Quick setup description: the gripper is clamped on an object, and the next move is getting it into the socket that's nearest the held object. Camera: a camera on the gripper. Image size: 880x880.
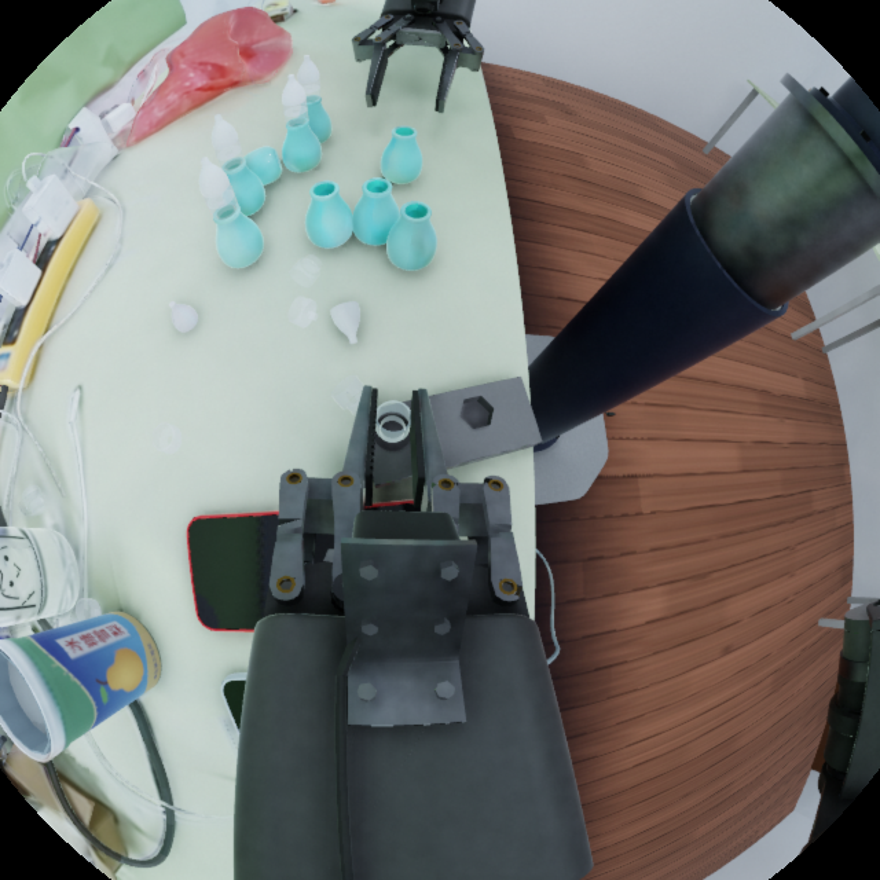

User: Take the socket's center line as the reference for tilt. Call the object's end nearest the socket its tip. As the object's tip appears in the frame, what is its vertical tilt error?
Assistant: Tip tilted down
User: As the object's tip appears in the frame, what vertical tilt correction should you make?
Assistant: Tip tilted up
